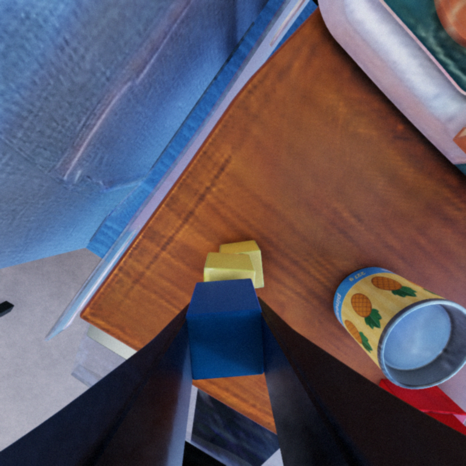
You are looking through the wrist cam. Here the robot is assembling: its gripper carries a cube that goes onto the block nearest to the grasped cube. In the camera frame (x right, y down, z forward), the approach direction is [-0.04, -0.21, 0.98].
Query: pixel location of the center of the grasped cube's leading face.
(225, 305)

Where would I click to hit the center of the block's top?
(228, 294)

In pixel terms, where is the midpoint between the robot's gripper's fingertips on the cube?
(223, 304)

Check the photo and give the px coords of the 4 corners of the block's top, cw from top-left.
(203, 267), (256, 269), (252, 318), (202, 318)

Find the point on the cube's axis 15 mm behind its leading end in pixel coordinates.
(225, 323)

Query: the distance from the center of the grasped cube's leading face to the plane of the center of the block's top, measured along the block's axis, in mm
8.7

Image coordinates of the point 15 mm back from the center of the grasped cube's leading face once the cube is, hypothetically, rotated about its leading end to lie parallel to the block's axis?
(225, 324)

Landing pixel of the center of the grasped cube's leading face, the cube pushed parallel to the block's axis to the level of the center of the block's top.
(225, 297)

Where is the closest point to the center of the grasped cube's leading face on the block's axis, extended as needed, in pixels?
(229, 302)

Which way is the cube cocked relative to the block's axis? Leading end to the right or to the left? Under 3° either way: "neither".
neither

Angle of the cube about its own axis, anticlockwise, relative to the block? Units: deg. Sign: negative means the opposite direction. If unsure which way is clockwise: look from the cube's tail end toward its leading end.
6

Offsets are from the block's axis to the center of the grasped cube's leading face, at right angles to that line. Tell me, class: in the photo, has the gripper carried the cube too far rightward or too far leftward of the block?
It has carried it too far leftward.

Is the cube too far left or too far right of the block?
left

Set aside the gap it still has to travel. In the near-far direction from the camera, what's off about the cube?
It's too far from the camera.

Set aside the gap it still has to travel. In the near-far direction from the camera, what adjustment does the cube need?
Move it nearer the camera.

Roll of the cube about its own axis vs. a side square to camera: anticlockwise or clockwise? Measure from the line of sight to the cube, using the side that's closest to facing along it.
Anticlockwise
